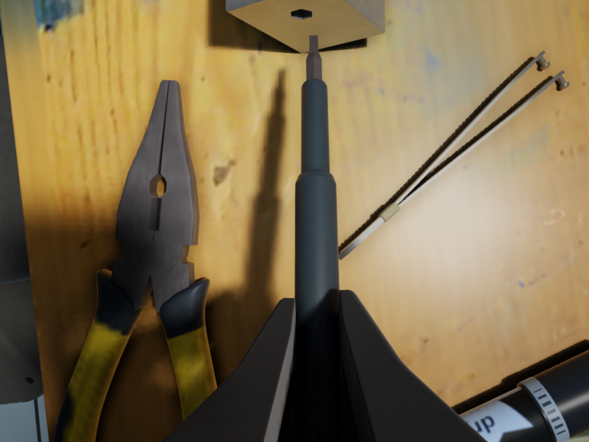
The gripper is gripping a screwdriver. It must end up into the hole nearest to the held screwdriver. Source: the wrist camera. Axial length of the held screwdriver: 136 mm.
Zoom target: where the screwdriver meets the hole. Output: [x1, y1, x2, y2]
[240, 0, 400, 160]
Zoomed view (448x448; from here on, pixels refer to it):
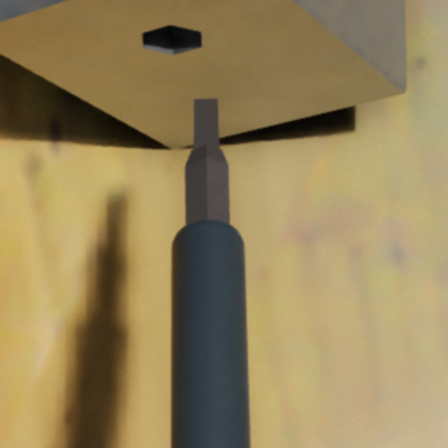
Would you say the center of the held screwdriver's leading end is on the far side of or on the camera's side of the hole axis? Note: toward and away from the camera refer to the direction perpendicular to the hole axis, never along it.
camera's side
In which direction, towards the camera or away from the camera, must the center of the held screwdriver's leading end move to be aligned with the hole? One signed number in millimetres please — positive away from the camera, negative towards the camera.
2.8
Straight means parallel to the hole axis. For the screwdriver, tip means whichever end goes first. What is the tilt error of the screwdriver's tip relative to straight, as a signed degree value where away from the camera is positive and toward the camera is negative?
+21°
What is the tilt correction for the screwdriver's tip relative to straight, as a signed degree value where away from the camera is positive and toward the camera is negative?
-21°
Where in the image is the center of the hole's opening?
(171, 40)
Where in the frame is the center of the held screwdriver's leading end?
(205, 100)
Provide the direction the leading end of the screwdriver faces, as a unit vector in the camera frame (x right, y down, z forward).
[0.00, -0.92, 0.38]
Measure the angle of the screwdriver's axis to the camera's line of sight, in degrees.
48
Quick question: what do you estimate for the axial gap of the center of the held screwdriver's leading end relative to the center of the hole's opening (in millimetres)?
7.5
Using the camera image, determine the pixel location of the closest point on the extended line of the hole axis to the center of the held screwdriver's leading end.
(173, 111)
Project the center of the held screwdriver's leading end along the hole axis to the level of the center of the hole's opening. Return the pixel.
(204, 27)
